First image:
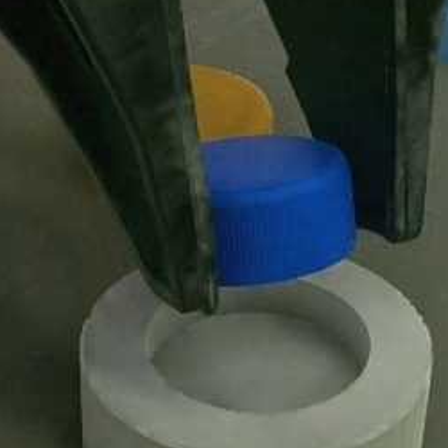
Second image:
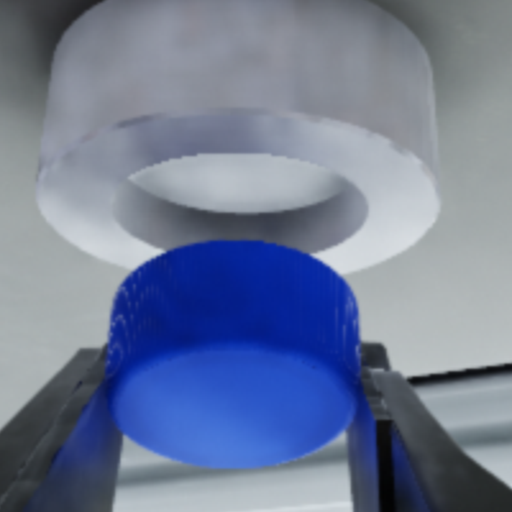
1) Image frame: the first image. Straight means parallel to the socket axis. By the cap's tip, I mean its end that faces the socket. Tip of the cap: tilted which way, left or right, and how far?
7.8° to the right
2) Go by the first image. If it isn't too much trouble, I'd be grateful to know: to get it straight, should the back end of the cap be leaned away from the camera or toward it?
Toward
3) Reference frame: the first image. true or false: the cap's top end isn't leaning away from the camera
false
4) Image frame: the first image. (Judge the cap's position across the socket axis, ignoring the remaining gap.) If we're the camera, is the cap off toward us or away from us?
away from us
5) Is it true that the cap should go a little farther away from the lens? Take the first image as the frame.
No
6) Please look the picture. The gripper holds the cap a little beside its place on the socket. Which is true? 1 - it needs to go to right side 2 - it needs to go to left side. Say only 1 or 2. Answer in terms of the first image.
1
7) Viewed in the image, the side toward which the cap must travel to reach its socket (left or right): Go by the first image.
Right
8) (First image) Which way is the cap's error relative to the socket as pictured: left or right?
Left
